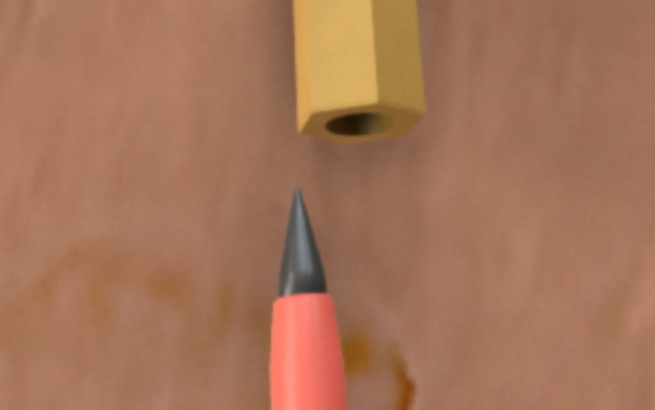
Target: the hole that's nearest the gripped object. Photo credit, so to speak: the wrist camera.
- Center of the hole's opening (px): x=361, y=124
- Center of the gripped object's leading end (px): x=297, y=189
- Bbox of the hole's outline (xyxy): [325, 113, 397, 135]
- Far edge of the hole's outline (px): x=360, y=135
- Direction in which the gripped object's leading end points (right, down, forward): [-0.08, -0.92, 0.39]
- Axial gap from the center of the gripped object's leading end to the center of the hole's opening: 9 mm
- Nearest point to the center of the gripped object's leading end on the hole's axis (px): x=365, y=193
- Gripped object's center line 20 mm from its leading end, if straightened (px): x=302, y=352
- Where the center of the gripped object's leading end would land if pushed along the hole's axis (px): x=294, y=118

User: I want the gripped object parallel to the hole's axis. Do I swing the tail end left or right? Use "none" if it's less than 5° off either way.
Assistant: none

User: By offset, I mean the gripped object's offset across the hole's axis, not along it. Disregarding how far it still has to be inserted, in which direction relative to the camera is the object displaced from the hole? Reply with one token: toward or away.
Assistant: toward
